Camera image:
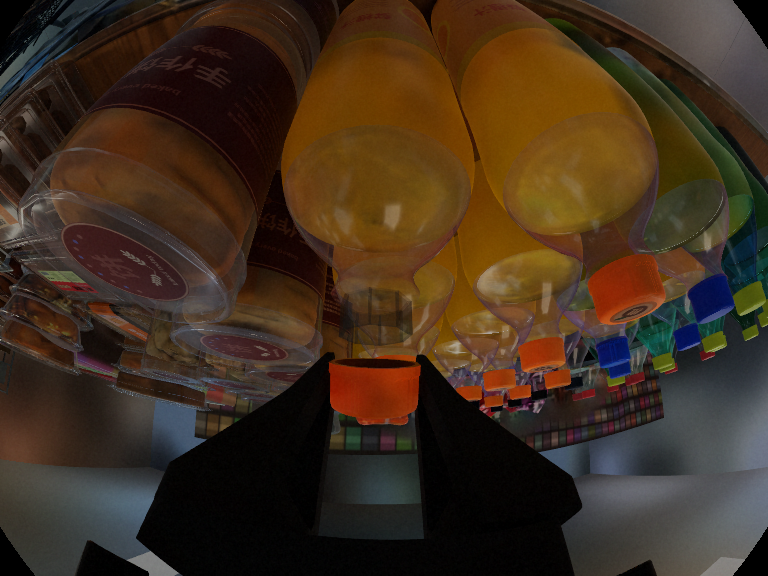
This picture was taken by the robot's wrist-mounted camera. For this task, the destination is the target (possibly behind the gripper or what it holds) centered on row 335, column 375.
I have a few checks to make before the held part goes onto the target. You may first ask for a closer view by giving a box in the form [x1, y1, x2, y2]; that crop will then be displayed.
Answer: [300, 300, 450, 450]
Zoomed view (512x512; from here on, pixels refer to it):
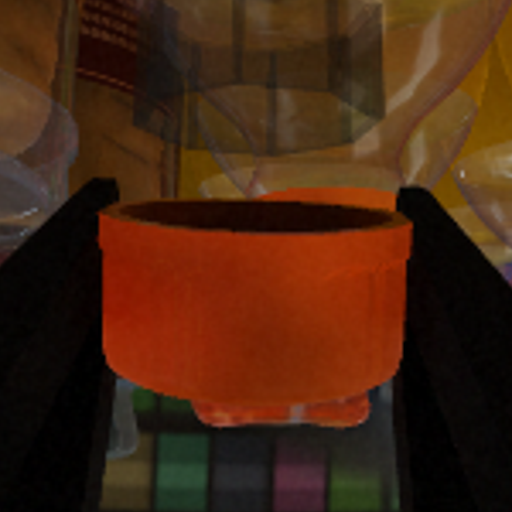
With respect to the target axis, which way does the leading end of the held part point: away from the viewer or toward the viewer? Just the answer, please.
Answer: Toward
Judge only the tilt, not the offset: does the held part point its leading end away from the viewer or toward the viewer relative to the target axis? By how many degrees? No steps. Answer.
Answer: Toward, 19.0°
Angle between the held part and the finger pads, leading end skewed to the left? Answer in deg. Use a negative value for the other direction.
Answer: -0.4
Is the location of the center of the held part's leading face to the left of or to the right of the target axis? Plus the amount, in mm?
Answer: 0 mm
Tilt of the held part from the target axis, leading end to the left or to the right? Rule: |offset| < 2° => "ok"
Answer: ok
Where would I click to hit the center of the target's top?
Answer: [256, 122]
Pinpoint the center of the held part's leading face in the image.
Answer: [256, 214]
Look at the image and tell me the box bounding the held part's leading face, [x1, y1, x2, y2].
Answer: [98, 198, 413, 234]
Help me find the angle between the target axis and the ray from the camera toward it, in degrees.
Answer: 72.5°
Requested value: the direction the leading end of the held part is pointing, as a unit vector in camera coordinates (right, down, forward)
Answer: [0.03, -0.99, 0.13]
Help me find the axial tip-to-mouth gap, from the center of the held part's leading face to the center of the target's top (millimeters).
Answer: 10 mm
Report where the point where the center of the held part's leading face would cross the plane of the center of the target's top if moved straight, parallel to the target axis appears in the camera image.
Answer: [257, 123]
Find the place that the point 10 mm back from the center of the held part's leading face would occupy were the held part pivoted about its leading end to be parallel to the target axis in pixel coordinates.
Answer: [255, 312]
